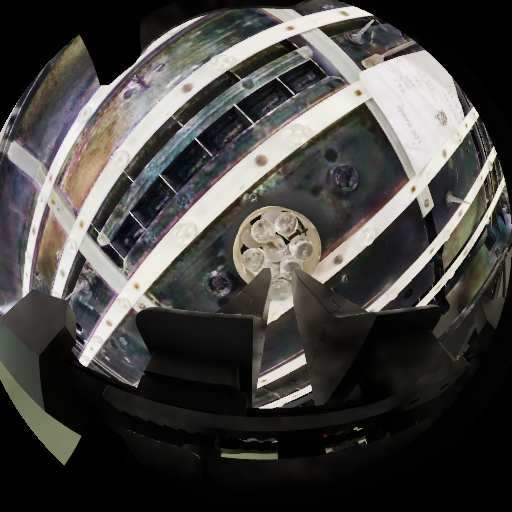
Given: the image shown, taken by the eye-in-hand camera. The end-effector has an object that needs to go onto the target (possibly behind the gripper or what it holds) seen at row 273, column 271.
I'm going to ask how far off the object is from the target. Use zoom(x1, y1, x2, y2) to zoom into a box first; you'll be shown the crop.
zoom(220, 230, 320, 330)
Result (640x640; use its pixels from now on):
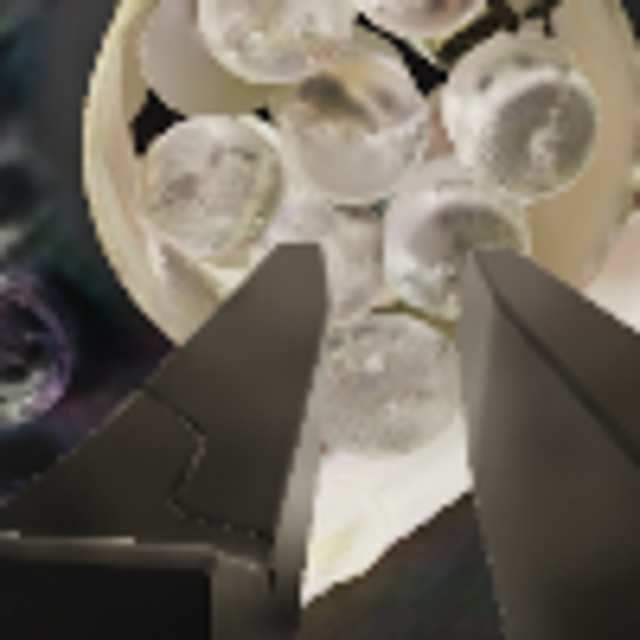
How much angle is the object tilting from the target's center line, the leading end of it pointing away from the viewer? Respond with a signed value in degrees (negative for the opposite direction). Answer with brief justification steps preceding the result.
If it were straight, the object would be seen about 32° from end-on
It's seen about 35° from end-on
Its rear end leans 35 - 32 = 3° away from the viewer, so its leading end points toward the viewer
Answer: -3
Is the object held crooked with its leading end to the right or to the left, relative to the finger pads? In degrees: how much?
Hard to tell from this view: probably between 19 degrees left and 13 degrees right. A closer look or another angle would help.
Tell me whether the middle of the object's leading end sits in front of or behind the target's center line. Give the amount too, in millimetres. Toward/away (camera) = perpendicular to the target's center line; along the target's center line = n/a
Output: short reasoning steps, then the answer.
Leading end at [381, 383], target at [326, 276]
Gap along the axis ≈ 17.5 mm
Pushed straight on, it lands at [355, 300]
Its miss has a component of 31.2 px away from the viewer
Scale that way ≈ 8.34 px/mm
Offset = 31.2 / 8.34 = 3.7 mm
Answer: Behind, 3.7 mm
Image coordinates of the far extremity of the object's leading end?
[400, 446]
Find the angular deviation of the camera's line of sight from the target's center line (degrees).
27 degrees
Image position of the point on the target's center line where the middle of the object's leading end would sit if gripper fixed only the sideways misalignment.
[349, 357]
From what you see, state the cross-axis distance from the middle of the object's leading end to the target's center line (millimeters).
4.3 mm
